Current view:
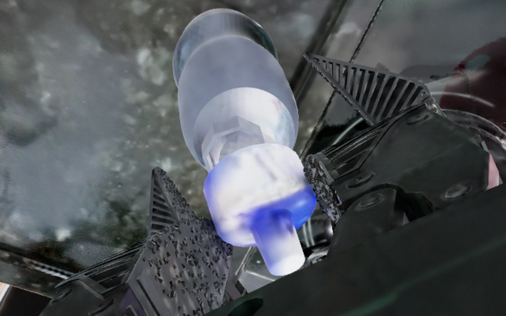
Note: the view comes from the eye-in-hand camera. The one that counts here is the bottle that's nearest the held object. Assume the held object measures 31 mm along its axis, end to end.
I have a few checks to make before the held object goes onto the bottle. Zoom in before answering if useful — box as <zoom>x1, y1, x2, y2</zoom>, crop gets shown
<zoom>70, 0, 380, 310</zoom>
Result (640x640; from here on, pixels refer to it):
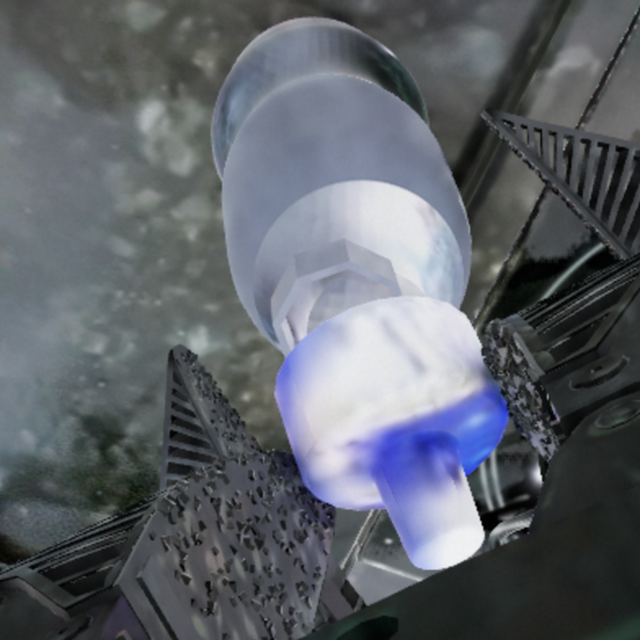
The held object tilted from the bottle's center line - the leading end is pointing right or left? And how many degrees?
7° left
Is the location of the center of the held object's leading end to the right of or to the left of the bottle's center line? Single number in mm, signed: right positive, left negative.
3.5
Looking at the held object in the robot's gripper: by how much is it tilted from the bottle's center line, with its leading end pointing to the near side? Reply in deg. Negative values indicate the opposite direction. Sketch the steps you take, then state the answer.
Leading end at [375, 366]
30 mm back along its center line: [446, 544]
If it were straight, that would be at [401, 469]
The difference has a component of 99.7 px to the far side
At about 6.91 px/mm, that's 99.7 / 6.91 = 14.4 mm
Its rear end leans asin(14.4 / 30) = 29° that way, so its leading end points to the near side
Final answer: 29
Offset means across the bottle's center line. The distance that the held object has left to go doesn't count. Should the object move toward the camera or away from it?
away
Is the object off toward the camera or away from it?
toward
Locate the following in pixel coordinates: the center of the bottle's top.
[343, 328]
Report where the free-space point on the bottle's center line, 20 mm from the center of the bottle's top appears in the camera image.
[353, 376]
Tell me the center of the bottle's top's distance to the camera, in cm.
21.1 cm
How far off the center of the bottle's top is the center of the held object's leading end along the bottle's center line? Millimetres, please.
38.0 mm
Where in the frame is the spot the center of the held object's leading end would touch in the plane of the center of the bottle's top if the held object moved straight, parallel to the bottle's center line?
[352, 274]
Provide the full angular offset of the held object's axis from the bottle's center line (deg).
30
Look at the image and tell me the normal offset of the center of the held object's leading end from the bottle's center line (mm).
10.1
